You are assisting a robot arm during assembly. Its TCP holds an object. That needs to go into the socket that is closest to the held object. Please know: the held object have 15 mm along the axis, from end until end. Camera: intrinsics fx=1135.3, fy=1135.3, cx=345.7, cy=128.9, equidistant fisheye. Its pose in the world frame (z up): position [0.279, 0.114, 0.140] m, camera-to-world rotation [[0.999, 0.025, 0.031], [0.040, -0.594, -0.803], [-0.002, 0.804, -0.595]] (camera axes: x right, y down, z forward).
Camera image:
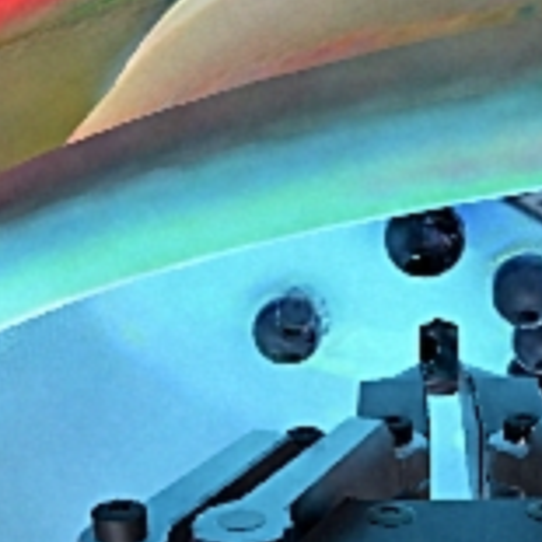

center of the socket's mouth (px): [426, 265]
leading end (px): [438, 320]
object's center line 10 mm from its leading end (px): [439, 364]
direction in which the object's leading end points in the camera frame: [0.01, -0.81, 0.59]
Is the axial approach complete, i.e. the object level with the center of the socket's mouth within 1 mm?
no
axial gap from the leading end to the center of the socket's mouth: 14.6 mm
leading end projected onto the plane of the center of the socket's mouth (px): [435, 259]
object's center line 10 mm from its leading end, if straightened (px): [439, 364]
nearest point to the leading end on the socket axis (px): [428, 326]
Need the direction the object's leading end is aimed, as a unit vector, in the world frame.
[0.01, 0.01, -1.00]
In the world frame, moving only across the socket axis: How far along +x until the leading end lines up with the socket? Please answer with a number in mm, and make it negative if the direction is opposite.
-1.7
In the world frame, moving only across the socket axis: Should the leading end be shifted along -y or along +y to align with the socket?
-y
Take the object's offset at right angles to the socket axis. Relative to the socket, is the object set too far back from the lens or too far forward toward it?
Too far forward toward the lens, 2.4 mm.
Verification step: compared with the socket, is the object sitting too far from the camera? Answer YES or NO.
NO
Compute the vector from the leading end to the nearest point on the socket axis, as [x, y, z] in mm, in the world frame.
[-1.7, -2.7, 0.0]
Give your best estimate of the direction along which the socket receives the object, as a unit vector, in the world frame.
[0.00, 0.00, -1.00]
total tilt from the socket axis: 0 degrees
